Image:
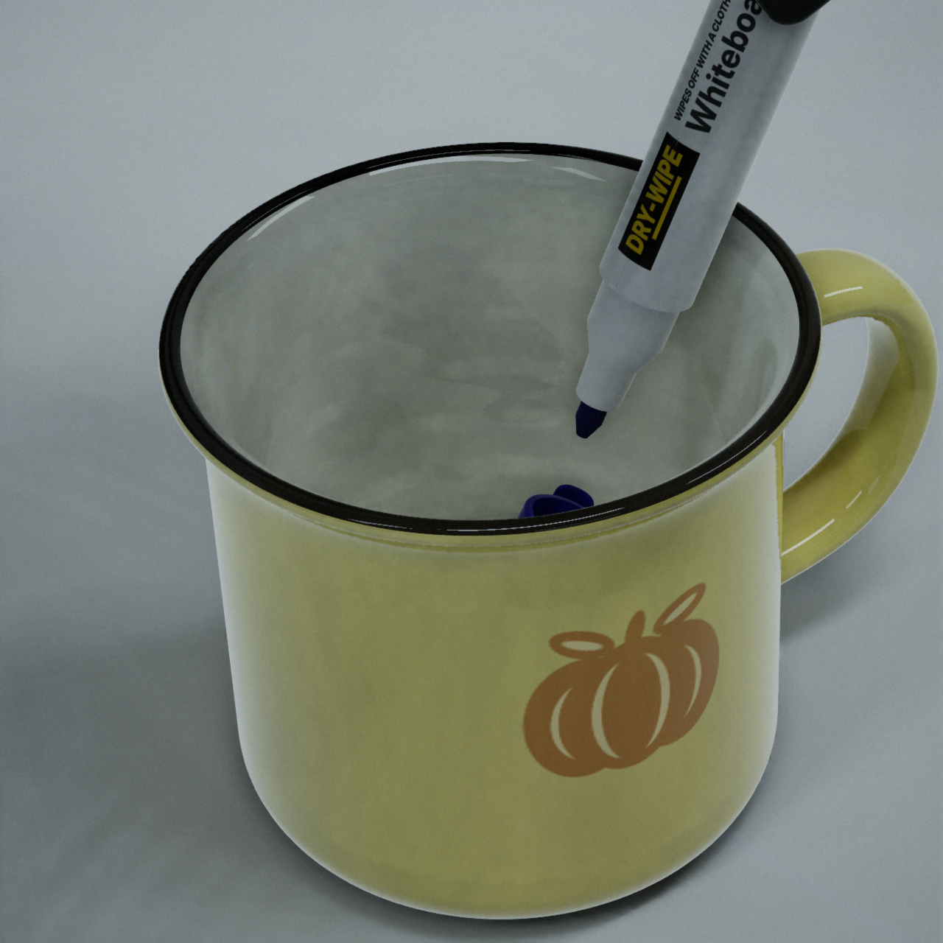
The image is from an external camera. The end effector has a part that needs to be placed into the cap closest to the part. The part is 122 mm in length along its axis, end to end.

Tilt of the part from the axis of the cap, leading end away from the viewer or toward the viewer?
away
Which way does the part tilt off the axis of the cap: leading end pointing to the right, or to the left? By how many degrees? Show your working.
Leading end at x=581, y=437
50 mm back along its center line: x=698, y=160
If it were straight, that would be at x=730, y=166
The difference has a component of 30.6 px to the left
At about 6.82 px/mm, that's 30.6 / 6.82 = 4.5 mm
Its rear end leans asin(4.5 / 50) = 5° that way, so its leading end points to the right
=> right, 5°
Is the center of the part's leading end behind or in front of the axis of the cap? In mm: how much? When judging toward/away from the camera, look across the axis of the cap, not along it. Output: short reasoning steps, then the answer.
Leading end at x=581, y=437, cap at x=570, y=523
Gap along the axis ≈ 13.1 mm
Pushed straight in, it lands at x=544, y=503
Its miss has a component of 5.0 px away from the viewer
Scale that way ≈ 2.81 px/mm
Offset = 5.0 / 2.81 = 1.8 mm
=> behind, 1.8 mm
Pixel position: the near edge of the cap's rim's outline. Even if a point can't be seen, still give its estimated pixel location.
x=561, y=540
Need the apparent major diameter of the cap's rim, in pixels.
84 px
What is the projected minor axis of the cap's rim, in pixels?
37 px
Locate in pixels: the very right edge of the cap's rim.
x=607, y=544
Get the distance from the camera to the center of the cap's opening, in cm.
40.4 cm
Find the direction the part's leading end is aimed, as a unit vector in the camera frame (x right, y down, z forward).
[-0.32, 0.80, 0.50]
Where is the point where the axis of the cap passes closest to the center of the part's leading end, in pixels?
x=607, y=457
